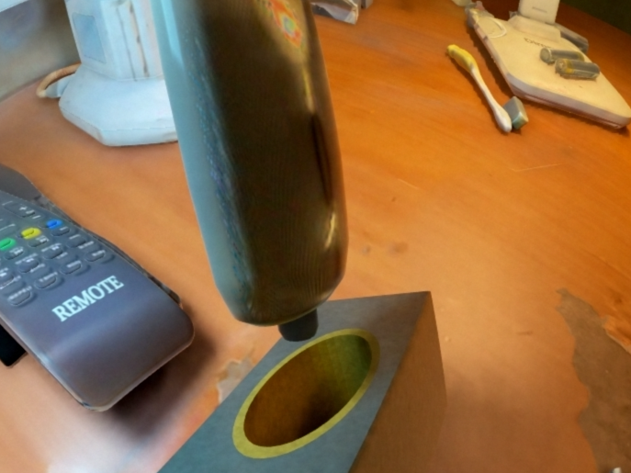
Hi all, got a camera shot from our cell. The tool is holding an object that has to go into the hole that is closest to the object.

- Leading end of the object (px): (299, 333)
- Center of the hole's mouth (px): (311, 382)
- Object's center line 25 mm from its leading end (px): (278, 198)
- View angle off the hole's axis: 61°
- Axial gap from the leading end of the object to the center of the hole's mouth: 10.2 mm
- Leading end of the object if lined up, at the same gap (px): (297, 335)
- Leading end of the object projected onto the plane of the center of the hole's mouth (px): (313, 380)
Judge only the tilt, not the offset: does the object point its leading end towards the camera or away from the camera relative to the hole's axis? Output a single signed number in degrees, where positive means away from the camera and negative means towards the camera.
2
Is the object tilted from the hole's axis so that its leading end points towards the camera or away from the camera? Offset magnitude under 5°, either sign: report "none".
none
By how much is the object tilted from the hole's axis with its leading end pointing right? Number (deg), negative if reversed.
-9
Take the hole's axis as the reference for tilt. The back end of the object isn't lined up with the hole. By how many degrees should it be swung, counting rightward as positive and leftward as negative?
-9°
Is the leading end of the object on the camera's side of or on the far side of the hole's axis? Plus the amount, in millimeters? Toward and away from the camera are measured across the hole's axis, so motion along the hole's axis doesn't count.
0.5 mm to the far side
